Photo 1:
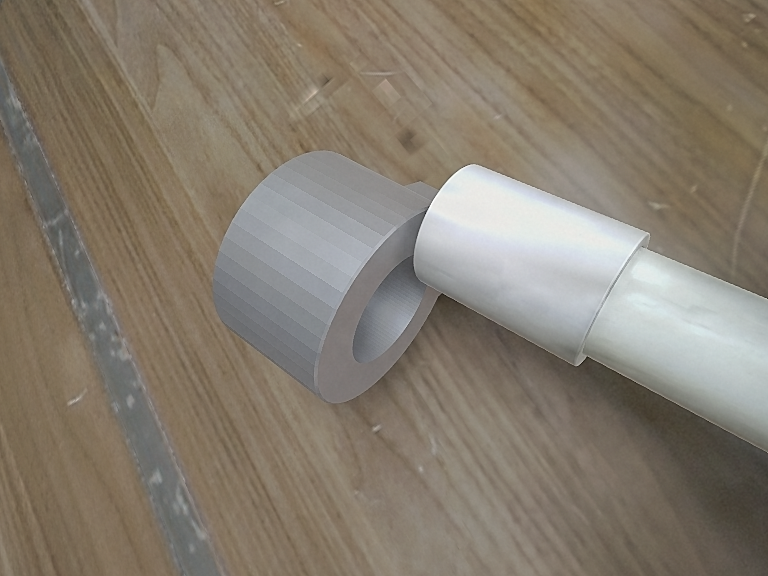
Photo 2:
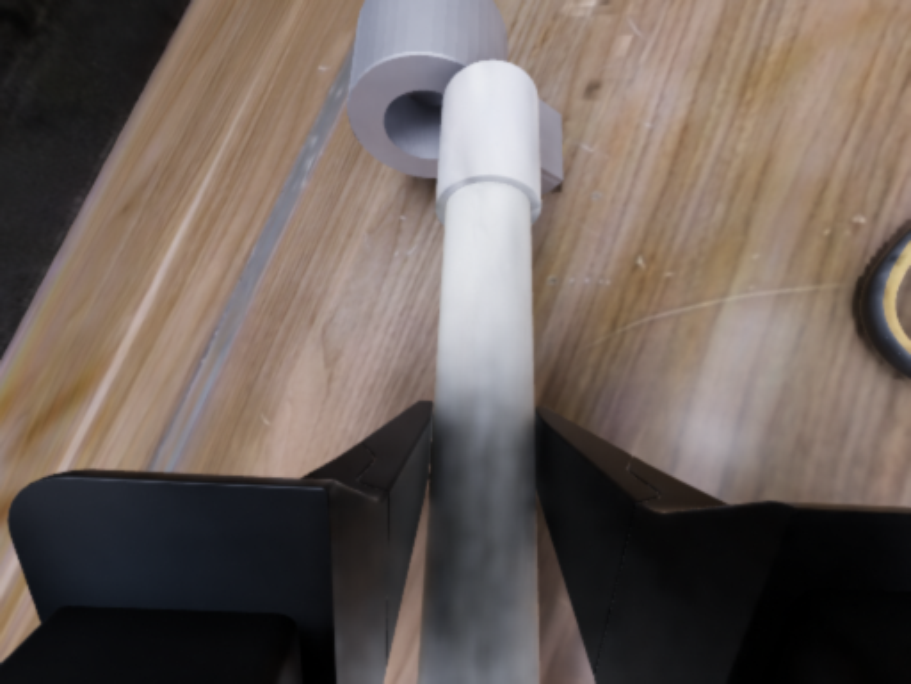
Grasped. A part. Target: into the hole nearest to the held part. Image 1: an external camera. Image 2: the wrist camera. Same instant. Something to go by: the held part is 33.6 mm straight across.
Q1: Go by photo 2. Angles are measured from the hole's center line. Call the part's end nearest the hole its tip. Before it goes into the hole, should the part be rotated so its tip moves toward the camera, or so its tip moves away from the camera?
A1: It should be rotated so its tip moves toward the camera.

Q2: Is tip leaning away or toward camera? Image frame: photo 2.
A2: away

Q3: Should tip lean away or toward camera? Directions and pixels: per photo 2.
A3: toward

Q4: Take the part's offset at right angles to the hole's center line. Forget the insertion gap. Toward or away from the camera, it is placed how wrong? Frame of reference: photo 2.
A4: Too much toward the camera

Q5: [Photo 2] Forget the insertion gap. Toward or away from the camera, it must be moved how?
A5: Away from the camera

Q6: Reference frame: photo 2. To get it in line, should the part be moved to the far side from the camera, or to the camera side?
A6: To the far side from the camera, 16 mm.

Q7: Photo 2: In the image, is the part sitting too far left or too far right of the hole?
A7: Right

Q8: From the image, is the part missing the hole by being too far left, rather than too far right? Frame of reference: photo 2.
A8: No

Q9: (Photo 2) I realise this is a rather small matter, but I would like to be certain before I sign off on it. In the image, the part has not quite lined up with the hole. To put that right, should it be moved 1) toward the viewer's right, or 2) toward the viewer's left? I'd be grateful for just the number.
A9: 2
